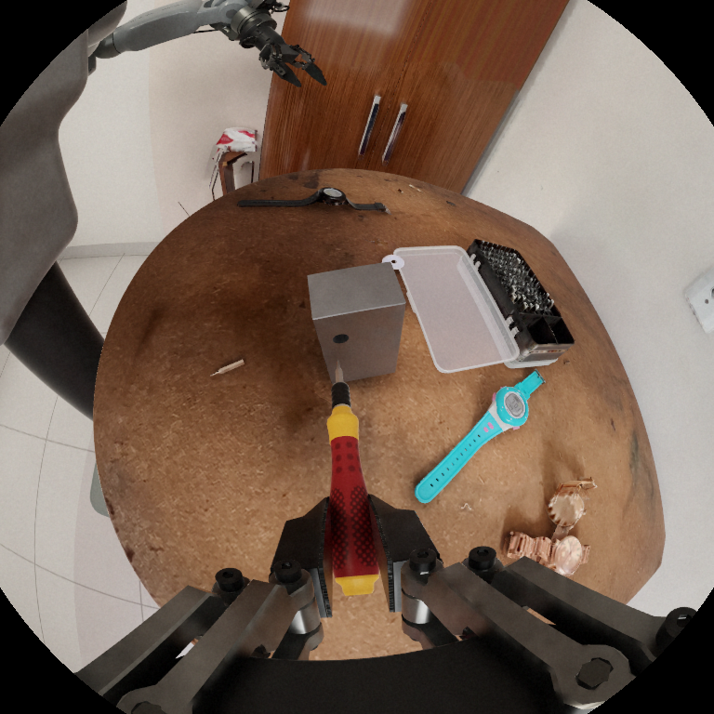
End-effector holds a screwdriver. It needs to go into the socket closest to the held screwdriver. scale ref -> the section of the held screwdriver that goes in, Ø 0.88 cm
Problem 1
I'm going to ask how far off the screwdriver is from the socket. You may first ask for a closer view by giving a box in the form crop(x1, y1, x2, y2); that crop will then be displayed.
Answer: crop(280, 320, 380, 420)
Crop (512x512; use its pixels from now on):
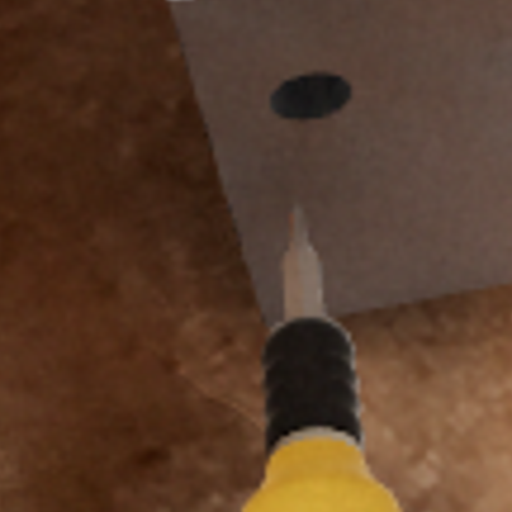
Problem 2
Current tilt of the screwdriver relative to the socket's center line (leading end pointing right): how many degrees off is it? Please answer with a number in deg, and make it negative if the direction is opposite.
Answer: +4
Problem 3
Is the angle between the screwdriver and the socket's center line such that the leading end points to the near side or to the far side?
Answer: far side
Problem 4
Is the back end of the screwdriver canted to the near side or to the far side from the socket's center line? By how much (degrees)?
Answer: 16 degrees to the near side
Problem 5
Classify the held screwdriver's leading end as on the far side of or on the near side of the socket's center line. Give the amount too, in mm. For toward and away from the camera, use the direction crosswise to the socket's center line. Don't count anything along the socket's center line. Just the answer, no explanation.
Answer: 3.2 mm to the far side
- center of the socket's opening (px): [311, 97]
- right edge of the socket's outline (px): [352, 89]
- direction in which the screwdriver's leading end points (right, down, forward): [-0.10, -0.70, 0.70]
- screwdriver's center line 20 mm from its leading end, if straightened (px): [325, 363]
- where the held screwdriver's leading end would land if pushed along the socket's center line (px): [281, 117]
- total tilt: 17 degrees
